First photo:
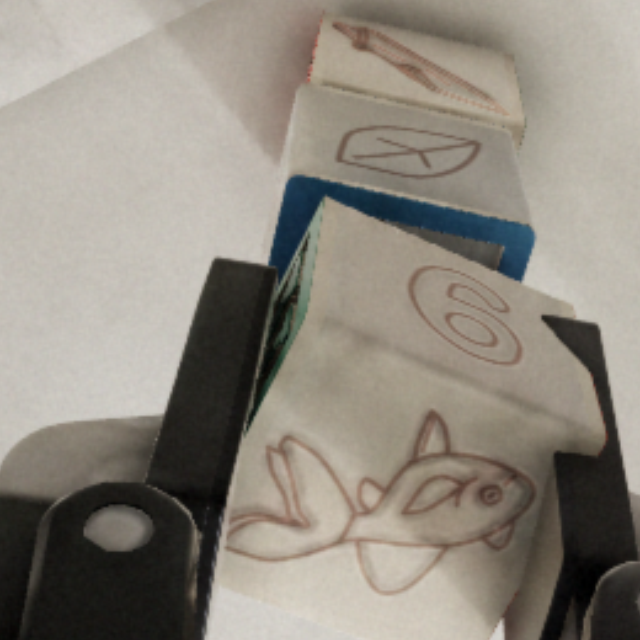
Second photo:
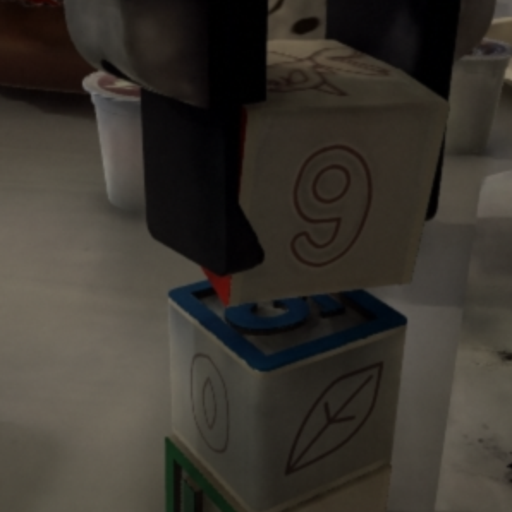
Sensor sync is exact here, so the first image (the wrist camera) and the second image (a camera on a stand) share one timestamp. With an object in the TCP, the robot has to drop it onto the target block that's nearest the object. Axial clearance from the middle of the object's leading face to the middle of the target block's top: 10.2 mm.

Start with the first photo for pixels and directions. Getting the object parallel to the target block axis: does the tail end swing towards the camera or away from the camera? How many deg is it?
away, 5.3°
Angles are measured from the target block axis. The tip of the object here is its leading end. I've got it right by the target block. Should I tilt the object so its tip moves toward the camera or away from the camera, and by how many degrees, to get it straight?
Tip toward the camera, 5.3°
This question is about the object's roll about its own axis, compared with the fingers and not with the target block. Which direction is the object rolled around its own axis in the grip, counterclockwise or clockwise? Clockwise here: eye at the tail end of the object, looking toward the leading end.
clockwise
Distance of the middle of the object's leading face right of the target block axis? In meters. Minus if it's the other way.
0.0007
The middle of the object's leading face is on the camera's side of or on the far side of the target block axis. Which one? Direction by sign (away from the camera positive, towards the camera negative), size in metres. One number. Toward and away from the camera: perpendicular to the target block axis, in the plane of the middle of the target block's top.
0.0003
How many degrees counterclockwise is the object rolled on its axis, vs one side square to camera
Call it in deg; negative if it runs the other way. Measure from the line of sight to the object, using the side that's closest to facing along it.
-24.8
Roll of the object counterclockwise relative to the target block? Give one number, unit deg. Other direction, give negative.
-11.5
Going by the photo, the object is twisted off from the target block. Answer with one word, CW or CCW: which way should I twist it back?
CCW
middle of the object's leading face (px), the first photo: (392, 358)
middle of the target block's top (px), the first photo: (386, 309)
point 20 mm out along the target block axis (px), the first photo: (385, 406)
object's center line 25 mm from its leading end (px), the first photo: (390, 480)
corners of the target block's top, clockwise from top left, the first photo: (287, 173), (541, 229), (475, 433), (237, 386)
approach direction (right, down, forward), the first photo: [-0.04, -0.42, 0.91]
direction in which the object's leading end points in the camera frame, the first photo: [-0.04, -0.33, 0.94]
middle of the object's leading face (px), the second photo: (284, 249)
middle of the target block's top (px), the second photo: (285, 304)
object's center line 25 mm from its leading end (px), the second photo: (303, 100)
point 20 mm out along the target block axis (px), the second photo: (291, 192)
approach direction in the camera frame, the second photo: [-0.04, 0.88, 0.47]
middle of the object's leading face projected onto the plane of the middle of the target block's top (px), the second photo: (281, 305)
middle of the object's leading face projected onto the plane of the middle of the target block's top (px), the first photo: (392, 311)
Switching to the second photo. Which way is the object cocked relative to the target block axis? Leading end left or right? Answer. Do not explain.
left
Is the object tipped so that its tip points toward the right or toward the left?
Its tip points toward the left.
